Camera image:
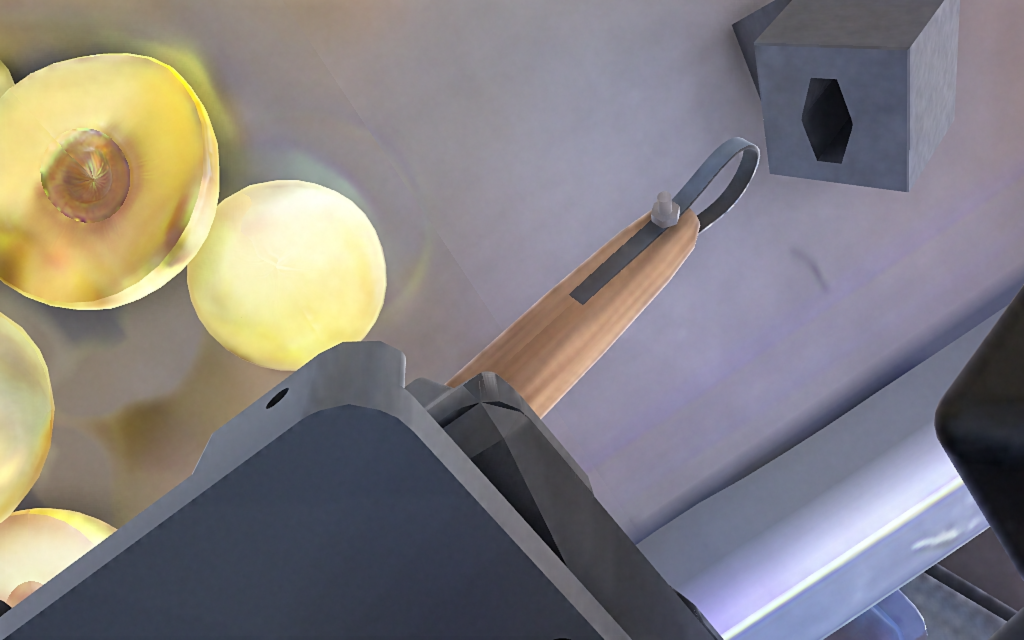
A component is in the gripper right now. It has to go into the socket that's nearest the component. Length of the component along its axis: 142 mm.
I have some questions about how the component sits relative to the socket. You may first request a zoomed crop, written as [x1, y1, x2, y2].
[550, 0, 940, 390]
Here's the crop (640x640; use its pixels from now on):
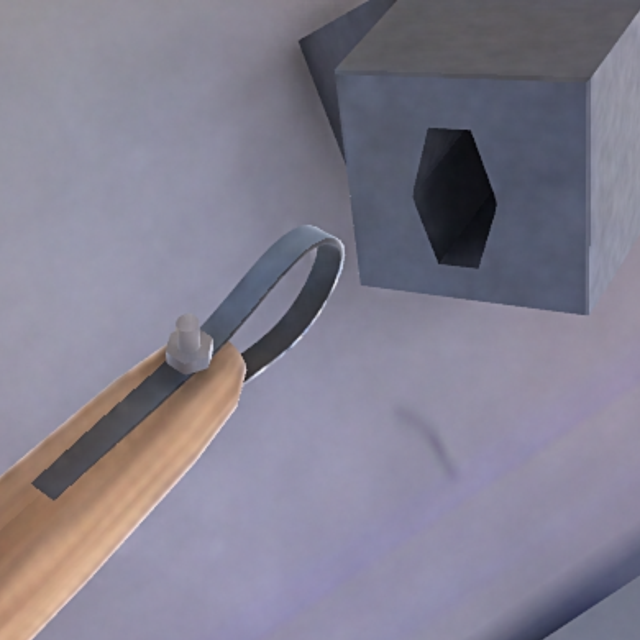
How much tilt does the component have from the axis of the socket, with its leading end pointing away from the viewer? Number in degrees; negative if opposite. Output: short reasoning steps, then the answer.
Leading end at (333, 249)
50 mm back along its center line: (91, 482)
If it were straight, that would be at (150, 476)
The difference has a component of 51.2 px away from the viewer
At about 4.41 px/mm, that's 51.2 / 4.41 = 11.6 mm
Its back end leans asin(11.6 / 50) = 13° that way, so its leading end points toward the viewer
Final answer: -13
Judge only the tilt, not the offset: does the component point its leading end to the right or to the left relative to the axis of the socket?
right
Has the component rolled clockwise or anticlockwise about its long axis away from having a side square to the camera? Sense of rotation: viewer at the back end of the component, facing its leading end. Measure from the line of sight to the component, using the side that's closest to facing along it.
anticlockwise
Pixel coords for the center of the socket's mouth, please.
(453, 200)
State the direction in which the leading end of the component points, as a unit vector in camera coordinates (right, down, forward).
[0.71, -0.67, 0.23]
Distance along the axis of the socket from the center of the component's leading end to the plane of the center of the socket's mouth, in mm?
21.7 mm
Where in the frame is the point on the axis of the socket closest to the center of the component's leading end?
(389, 285)
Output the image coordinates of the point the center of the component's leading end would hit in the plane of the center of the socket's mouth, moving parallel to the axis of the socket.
(399, 166)
